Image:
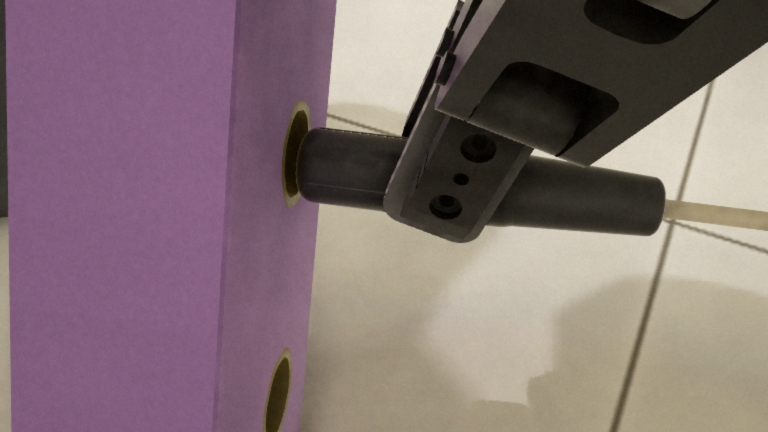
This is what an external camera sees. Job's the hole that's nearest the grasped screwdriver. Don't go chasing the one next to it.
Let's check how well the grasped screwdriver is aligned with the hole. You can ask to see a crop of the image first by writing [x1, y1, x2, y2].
[170, 0, 560, 390]
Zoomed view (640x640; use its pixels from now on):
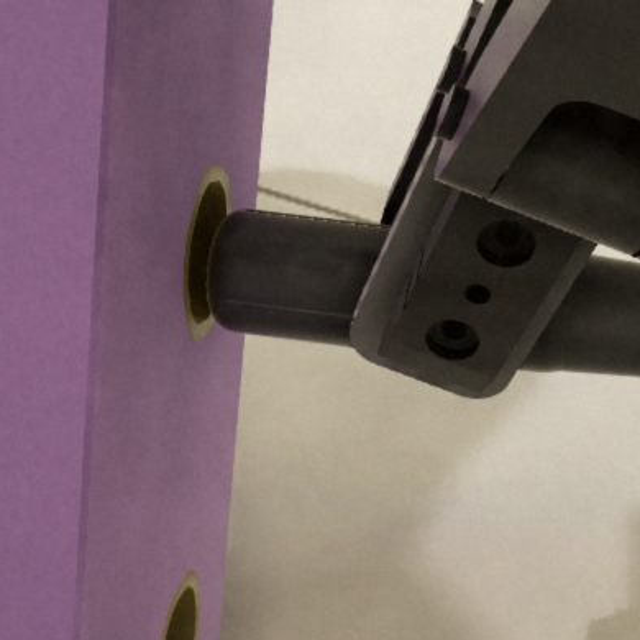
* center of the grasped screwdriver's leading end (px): [217, 267]
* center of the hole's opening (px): [208, 252]
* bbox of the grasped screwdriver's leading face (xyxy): [201, 211, 231, 322]
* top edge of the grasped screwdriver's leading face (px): [223, 211]
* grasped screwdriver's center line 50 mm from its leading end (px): [565, 311]
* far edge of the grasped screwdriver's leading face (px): [230, 268]
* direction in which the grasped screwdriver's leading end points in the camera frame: [-0.98, -0.13, 0.12]
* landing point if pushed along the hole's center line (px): [211, 266]
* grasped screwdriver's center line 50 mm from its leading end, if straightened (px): [565, 311]
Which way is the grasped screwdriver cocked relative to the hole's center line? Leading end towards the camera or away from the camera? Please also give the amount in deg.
away, 1°
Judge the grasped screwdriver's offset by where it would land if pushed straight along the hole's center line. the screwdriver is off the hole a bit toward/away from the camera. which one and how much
away, 3 mm
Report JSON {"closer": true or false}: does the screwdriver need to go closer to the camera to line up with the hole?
{"closer": true}
